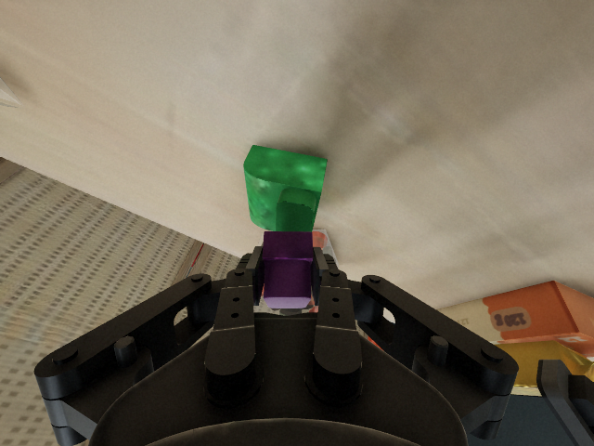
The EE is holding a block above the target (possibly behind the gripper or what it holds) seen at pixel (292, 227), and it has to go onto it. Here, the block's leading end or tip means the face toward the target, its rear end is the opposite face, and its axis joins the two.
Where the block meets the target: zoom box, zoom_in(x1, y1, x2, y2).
zoom_in(220, 140, 410, 330)
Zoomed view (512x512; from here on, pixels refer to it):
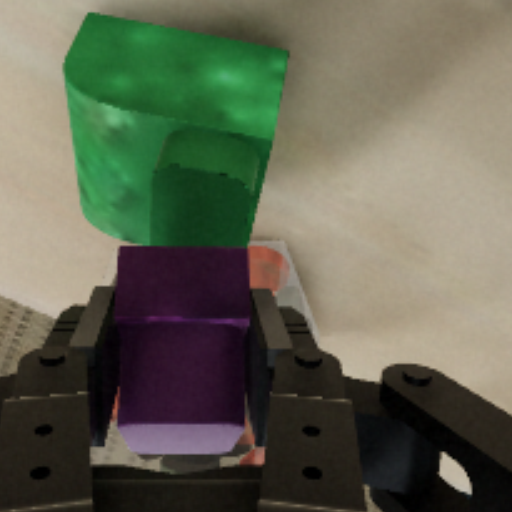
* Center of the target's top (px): [195, 236]
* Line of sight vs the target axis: 54.8 deg
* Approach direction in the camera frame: [0.19, -0.78, 0.60]
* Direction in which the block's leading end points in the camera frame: [-0.01, -0.90, 0.44]
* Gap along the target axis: 17.4 mm
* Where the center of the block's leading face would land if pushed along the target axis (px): [195, 242]
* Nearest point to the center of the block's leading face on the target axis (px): [182, 287]
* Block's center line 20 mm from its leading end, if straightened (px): [166, 358]
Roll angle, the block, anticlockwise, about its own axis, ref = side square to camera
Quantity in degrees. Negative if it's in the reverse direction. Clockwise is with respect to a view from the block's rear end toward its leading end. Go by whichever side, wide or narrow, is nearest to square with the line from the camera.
-0.1
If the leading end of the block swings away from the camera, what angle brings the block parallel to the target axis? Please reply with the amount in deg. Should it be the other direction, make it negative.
9.7
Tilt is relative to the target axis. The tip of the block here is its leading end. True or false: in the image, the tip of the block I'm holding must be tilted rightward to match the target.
True
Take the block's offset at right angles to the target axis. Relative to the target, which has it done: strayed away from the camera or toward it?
away
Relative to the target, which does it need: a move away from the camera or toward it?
toward
